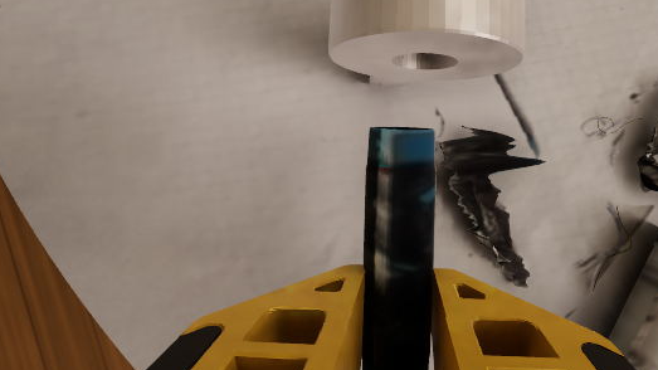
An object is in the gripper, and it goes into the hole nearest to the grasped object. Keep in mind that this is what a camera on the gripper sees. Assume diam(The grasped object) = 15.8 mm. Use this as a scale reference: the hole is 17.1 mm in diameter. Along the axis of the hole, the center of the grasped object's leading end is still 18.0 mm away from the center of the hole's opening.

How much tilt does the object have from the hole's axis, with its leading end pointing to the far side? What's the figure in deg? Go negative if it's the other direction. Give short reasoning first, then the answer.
Leading end at (402, 128)
50 mm back along its center line: (395, 348)
If it were straight, that would be at (393, 364)
The difference has a component of 14.4 px to the far side
At about 2.32 px/mm, that's 14.4 / 2.32 = 6.2 mm
Its tail end leans asin(6.2 / 50) = 7° that way, so its leading end points to the near side
Final answer: -7
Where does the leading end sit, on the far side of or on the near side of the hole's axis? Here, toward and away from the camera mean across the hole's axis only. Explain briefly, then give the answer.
Leading end at (402, 128), hole at (424, 62)
Gap along the axis ≈ 18.0 mm
Pushed straight in, it lands at (404, 50)
Its miss has a component of 11.4 px to the near side
Scale that way ≈ 1.08 px/mm
Offset = 11.4 / 1.08 = 10.6 mm
Final answer: Near side
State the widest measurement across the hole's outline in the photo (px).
67
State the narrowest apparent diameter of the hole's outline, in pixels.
17
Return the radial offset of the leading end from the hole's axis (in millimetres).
11.6
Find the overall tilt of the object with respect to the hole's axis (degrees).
7
